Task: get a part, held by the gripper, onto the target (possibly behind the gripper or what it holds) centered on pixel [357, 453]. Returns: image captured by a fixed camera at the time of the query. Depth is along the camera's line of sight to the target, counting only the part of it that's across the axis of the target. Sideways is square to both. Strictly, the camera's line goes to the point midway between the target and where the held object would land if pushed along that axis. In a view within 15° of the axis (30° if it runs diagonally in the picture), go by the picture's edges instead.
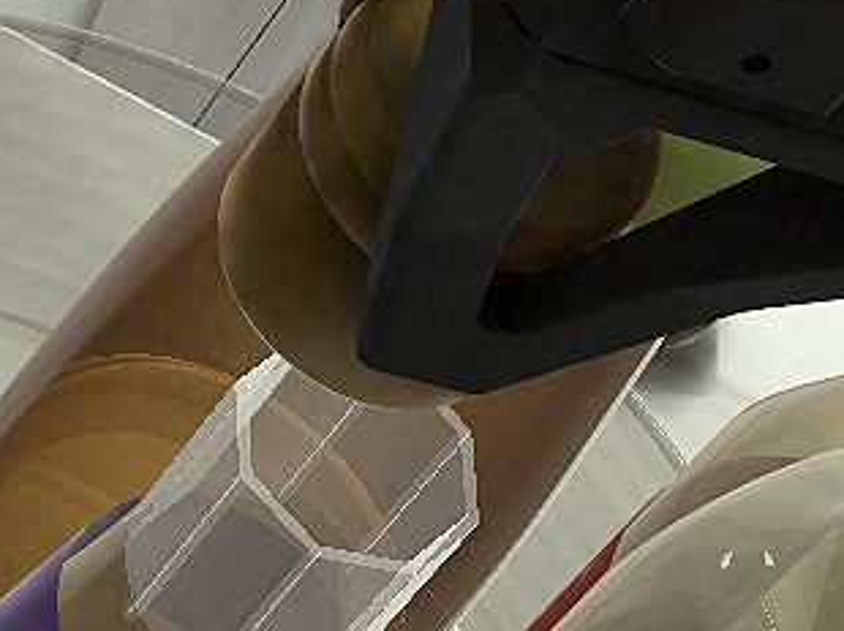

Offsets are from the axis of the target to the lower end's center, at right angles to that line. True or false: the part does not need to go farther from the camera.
True

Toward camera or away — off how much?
12.9 mm away from the camera.

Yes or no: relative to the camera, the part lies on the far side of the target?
Yes

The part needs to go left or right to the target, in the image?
Right
